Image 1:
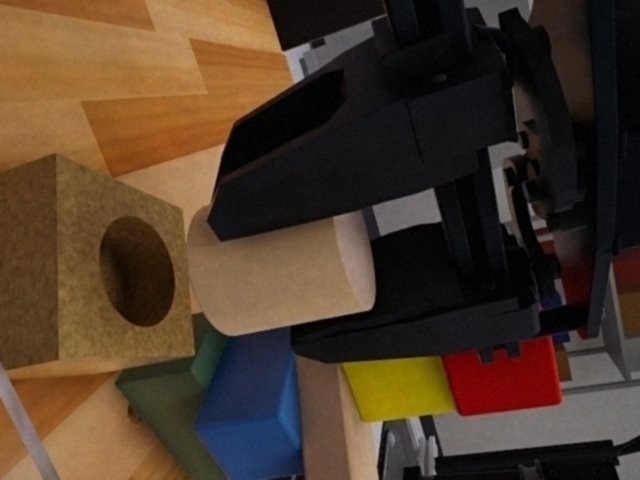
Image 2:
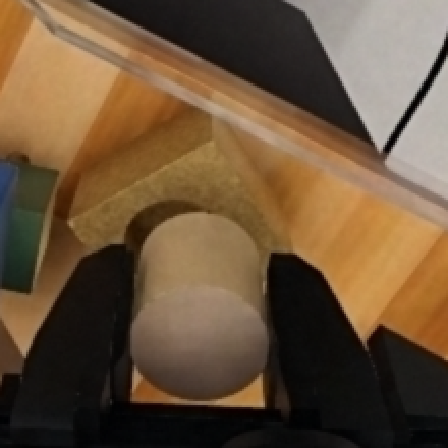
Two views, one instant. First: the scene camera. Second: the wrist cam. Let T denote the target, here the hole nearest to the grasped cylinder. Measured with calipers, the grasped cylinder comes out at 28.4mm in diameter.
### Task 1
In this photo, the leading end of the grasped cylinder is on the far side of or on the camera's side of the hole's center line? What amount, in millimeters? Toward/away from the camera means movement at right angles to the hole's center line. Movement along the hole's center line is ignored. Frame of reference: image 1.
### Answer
14.8 mm to the camera's side
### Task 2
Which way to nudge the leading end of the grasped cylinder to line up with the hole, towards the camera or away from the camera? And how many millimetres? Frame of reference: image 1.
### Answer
14.8 mm away
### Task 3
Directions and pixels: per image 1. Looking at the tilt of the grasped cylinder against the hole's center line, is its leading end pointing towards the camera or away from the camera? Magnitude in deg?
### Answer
0°
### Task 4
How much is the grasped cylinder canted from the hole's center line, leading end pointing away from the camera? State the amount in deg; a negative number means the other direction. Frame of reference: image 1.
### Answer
0
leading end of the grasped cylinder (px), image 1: (223, 269)
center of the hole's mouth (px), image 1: (140, 270)
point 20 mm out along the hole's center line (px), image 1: (207, 254)
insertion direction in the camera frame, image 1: [-0.93, 0.23, 0.28]
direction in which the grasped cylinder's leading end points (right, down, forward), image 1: [-0.94, 0.22, 0.28]
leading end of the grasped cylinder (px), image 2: (199, 264)
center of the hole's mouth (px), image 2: (175, 245)
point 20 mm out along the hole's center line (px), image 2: (173, 286)
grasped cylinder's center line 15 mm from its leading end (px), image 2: (199, 302)
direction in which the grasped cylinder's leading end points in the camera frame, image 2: [0.06, -0.37, 0.93]
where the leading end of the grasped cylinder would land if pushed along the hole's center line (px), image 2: (198, 202)
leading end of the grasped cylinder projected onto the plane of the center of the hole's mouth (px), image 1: (105, 297)
